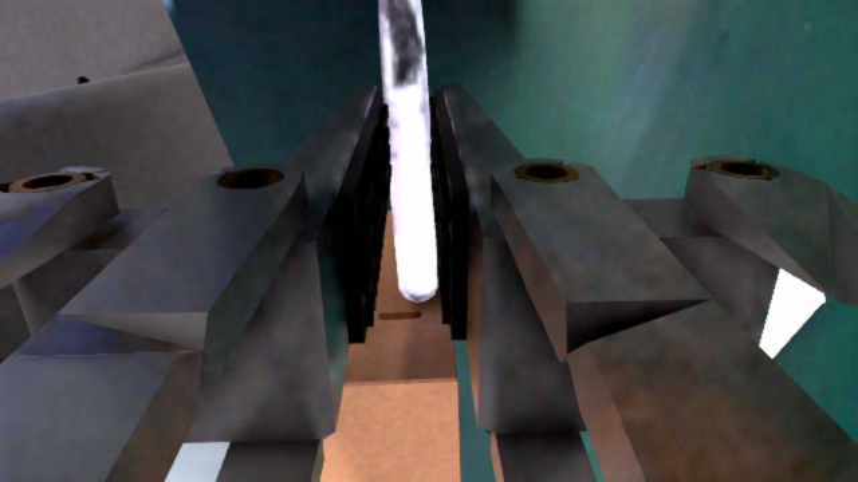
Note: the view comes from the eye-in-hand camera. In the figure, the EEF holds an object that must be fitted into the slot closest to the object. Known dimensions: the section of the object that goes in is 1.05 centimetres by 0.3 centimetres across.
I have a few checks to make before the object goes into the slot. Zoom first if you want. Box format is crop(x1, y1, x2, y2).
crop(330, 180, 530, 380)
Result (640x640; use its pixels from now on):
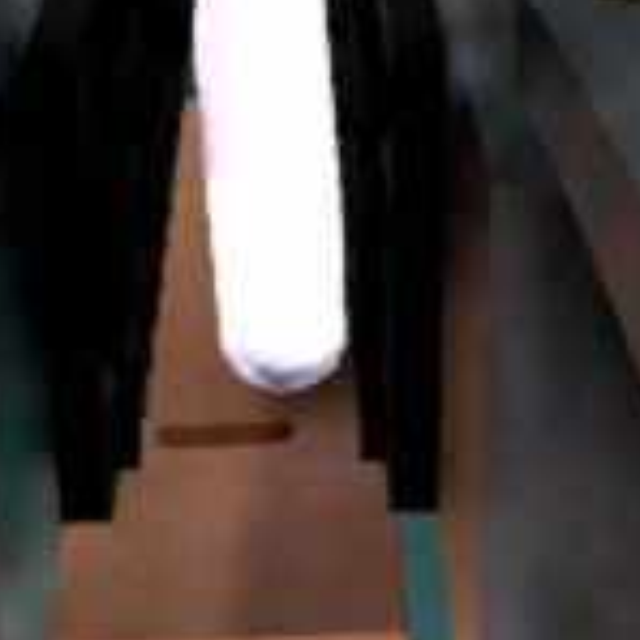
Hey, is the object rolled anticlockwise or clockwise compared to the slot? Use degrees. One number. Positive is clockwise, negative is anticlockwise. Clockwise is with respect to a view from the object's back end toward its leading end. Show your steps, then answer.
Across its leading end, its midline runs from (241, 384) to (330, 378)
Matched to the slot, that would run from (241, 383) to (330, 379)
So it's rolled about 2° anticlockwise
Answer: -2
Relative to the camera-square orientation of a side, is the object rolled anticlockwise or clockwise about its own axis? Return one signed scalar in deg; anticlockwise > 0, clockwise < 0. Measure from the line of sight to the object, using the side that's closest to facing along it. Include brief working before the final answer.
Across its leading end, its midline runs from (241, 384) to (330, 378)
Square to the camera, that would run from (241, 384) to (330, 378)
So it's rolled about 0°
Answer: 0
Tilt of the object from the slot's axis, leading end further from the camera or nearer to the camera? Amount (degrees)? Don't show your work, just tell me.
11° further
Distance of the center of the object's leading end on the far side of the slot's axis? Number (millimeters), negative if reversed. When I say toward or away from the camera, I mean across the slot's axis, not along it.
5.7
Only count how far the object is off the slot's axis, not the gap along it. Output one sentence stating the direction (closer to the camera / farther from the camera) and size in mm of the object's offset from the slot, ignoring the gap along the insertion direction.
The object is 5.7 mm farther from the camera.
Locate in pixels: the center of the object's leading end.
(286, 381)
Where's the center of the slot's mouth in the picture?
(224, 434)
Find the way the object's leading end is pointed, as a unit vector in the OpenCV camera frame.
[0.04, 0.84, 0.54]
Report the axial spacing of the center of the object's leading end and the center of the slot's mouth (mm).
1.6
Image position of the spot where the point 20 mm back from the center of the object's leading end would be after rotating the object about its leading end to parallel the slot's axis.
(273, 164)
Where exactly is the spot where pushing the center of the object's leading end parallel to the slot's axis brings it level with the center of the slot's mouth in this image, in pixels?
(287, 398)
